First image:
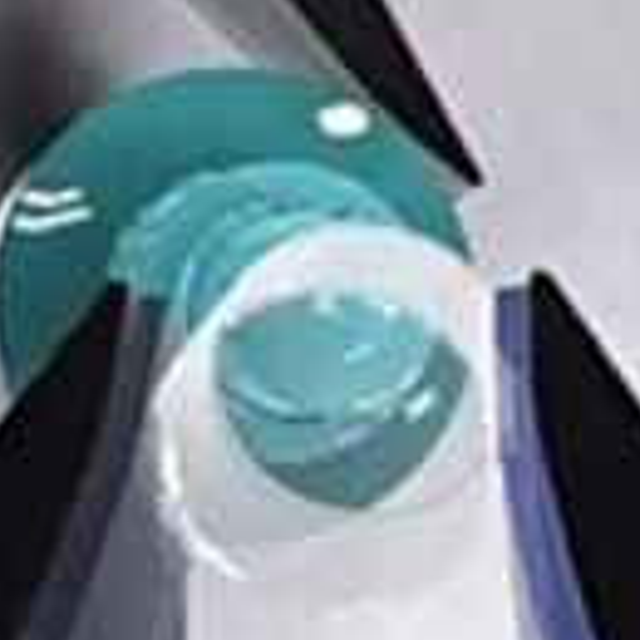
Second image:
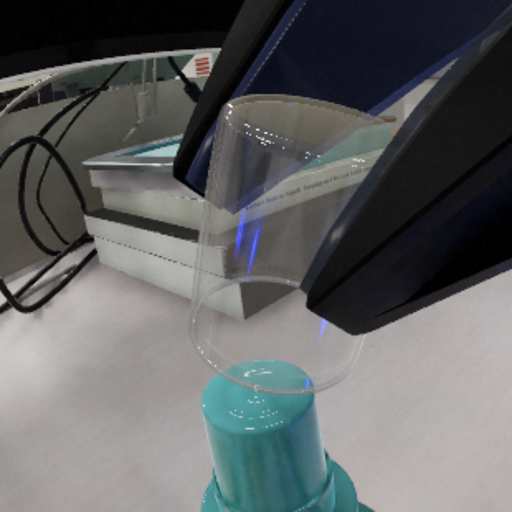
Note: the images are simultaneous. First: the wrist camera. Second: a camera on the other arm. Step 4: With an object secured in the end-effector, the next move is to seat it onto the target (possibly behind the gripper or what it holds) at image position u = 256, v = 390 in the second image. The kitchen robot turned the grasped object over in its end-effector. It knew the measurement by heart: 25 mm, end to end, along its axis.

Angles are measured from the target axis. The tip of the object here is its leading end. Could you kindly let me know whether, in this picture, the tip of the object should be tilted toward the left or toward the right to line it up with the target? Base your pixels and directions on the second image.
The tip should be tilted toward the right.
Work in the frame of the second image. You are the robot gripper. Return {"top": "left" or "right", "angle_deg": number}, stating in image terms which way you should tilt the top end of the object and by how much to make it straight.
{"top": "left", "angle_deg": 13.8}
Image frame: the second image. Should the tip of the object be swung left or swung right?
It should be swung right.
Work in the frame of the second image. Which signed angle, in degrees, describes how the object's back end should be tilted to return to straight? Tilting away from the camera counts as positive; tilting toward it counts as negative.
+11.1°
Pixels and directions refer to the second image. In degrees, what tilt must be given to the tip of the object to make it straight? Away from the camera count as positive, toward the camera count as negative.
-11.1°
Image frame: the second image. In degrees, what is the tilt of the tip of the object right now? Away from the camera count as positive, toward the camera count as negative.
+11.1°
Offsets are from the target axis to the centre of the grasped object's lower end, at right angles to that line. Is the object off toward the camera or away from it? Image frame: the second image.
away
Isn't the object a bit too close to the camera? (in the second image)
No
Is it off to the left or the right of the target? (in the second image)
right
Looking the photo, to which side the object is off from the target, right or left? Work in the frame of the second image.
Right
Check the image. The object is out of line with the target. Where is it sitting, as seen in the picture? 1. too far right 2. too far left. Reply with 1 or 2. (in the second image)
1
